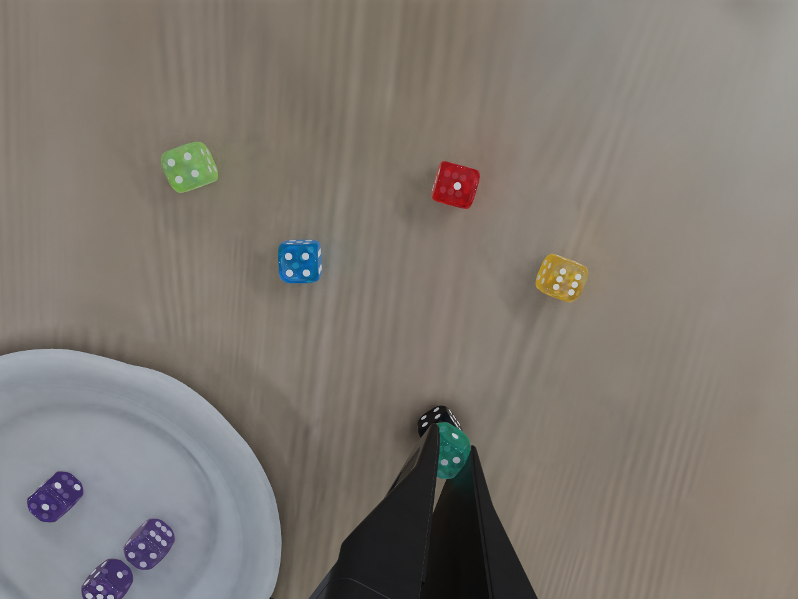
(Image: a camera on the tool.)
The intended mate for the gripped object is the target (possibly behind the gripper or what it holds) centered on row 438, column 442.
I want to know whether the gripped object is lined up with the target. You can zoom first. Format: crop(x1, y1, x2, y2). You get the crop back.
crop(370, 380, 490, 500)
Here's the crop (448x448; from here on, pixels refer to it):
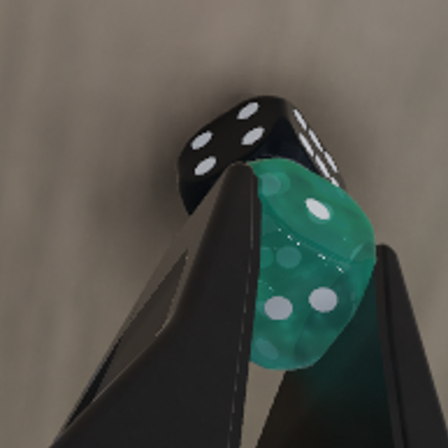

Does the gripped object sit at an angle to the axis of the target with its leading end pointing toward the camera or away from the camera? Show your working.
If it were straight, the gripped object would be seen about 29° from end-on
It's seen about 33° from end-on
Its rear end leans 33 - 29 = 4° away from the camera, so its leading end points toward the camera
Answer: Toward

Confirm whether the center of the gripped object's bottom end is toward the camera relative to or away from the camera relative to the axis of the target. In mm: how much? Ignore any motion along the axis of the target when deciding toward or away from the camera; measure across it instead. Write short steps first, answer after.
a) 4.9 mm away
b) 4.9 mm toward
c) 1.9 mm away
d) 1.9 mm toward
Leading end at [278, 220], target at [269, 220]
Gap along the axis ≈ 9.4 mm
Pushed straight on, it lands at [269, 175]
Its miss has a component of 44.2 px toward the camera
Scale that way ≈ 8.94 px/mm
Offset = 44.2 / 8.94 = 4.9 mm
Answer: b

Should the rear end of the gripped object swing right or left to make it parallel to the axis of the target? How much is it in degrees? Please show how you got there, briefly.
Leading end at [278, 220]
10 mm back along its center line: [278, 281]
If it were straight, that would be at [288, 273]
The difference has a component of 11.7 px left
At about 10.75 px/mm, that's 11.7 / 10.75 = 1.1 mm
Its rear end leans asin(1.1 / 10) = 6° that way, so its leading end points right
Answer: 6° right

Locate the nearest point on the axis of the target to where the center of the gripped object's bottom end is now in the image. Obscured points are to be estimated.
[278, 267]
